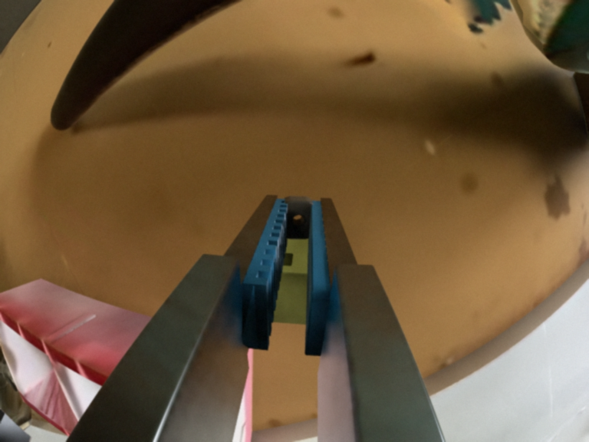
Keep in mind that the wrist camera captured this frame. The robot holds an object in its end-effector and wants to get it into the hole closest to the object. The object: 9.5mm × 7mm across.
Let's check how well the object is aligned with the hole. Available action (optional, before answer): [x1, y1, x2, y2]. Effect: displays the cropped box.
[210, 190, 350, 330]
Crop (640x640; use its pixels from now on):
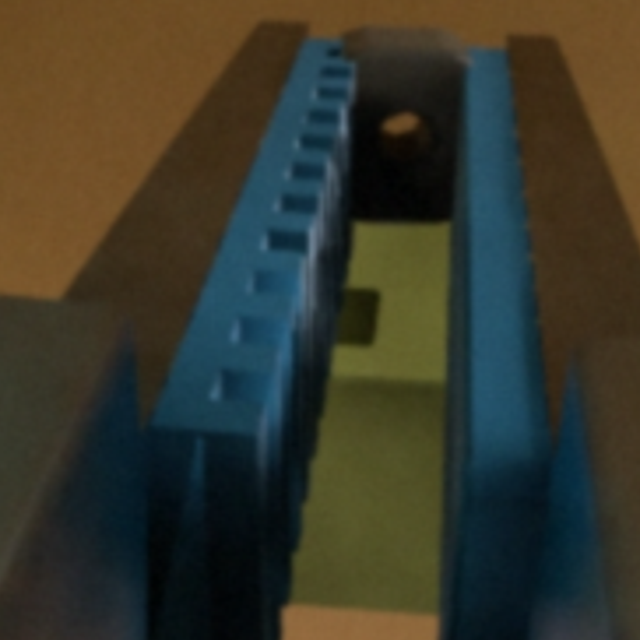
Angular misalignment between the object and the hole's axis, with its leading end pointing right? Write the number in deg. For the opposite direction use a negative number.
-1.0
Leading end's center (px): (396, 207)
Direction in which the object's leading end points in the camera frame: [-0.04, 0.94, 0.33]
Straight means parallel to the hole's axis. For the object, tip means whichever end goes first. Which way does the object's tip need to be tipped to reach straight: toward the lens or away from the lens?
Away from the lens, by 8.8°.
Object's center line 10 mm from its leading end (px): (403, 72)
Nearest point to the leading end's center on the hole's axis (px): (312, 163)
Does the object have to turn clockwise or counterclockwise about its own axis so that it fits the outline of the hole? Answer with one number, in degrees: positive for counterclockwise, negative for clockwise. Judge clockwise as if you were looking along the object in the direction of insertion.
-8.4
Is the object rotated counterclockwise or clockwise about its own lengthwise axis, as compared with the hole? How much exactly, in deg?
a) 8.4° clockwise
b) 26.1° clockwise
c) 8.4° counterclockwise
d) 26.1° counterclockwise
c
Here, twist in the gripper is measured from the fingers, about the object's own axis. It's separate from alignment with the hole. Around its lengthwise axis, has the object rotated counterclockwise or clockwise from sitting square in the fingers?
Counterclockwise
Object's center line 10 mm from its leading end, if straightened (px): (401, 80)
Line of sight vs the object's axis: 67.7°
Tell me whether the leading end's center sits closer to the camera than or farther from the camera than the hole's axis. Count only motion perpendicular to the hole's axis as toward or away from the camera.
Closer
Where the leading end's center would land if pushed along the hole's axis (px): (391, 361)
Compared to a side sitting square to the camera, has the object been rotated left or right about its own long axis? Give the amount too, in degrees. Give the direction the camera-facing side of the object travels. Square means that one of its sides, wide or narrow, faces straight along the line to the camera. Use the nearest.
6.1° right
